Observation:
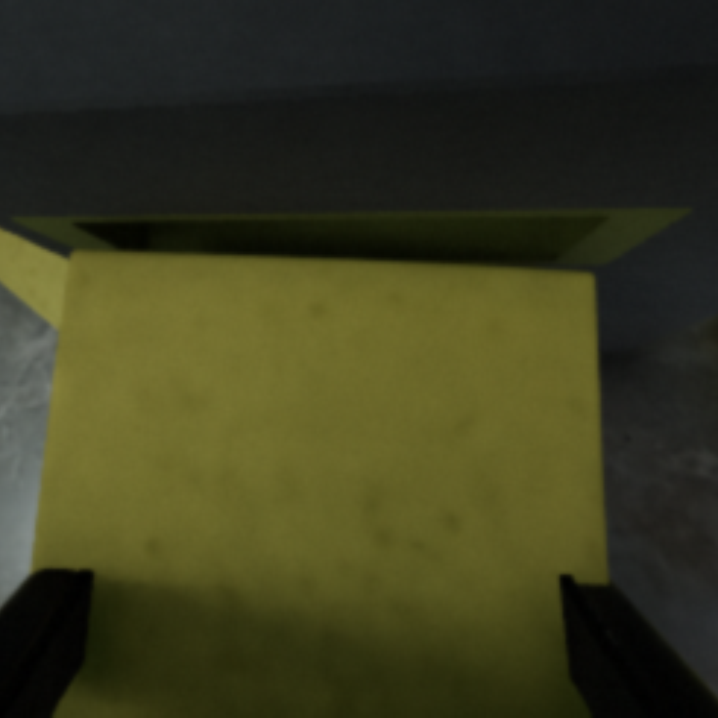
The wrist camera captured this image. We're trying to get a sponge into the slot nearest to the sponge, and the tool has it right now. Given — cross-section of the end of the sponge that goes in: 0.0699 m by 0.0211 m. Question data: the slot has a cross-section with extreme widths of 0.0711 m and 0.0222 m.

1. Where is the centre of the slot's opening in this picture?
[327, 242]
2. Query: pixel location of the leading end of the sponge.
[325, 268]
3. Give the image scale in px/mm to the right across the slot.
6.9
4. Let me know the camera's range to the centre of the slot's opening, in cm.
9.2 cm
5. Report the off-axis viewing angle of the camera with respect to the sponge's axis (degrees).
81
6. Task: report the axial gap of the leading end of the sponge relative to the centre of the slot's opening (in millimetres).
3
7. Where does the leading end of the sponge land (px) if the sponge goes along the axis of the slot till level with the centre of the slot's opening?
[326, 246]
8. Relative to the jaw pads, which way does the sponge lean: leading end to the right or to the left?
Right
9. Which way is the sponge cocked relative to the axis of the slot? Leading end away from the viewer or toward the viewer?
Toward
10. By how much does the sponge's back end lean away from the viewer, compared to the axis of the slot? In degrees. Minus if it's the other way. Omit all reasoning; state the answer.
4
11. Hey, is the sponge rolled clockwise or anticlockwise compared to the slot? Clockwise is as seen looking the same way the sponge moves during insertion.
Clockwise
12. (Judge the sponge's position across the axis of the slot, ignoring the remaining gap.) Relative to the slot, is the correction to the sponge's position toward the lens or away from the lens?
Toward the lens
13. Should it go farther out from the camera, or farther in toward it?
Farther in toward the camera, 3 mm.
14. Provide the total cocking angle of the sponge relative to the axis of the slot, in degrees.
4
